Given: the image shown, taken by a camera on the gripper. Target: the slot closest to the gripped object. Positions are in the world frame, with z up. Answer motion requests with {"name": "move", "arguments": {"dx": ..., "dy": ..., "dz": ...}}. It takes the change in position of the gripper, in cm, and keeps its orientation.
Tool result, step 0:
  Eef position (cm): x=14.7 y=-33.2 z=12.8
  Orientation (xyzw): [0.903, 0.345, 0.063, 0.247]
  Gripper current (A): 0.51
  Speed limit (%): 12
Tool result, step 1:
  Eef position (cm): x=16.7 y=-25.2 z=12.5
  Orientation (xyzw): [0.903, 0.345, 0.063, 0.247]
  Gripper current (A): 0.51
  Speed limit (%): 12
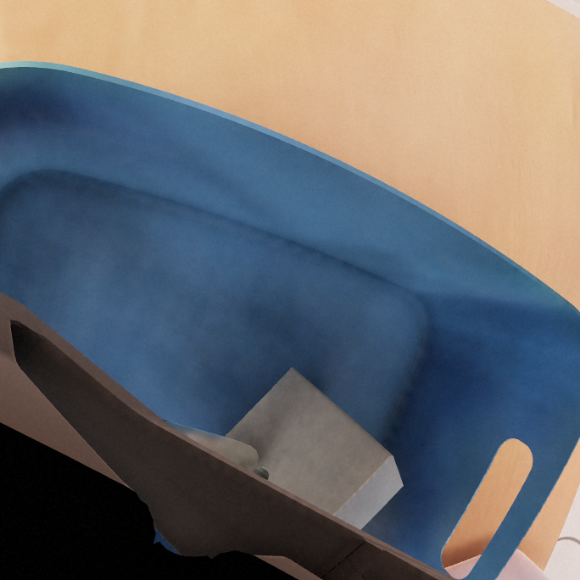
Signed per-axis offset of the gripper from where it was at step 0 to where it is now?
x=2.0 y=8.0 z=-0.3
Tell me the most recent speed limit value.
12%
